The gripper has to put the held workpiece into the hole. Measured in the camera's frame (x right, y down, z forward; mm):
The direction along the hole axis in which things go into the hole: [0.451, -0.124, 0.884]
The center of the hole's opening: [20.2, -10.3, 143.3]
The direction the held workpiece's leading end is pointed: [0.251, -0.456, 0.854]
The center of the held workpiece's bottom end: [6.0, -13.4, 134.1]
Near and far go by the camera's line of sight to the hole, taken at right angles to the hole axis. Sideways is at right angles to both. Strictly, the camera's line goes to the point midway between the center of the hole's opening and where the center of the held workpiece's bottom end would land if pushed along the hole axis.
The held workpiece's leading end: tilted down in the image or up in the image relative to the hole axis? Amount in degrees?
up, 21°
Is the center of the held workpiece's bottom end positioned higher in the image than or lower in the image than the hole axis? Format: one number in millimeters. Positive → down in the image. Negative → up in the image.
-5.6
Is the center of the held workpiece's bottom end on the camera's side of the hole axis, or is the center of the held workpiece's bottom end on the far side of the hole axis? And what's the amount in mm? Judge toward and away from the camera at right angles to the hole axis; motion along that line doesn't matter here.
far side, 8.1 mm
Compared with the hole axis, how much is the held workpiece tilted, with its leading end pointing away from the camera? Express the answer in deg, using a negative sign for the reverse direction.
8
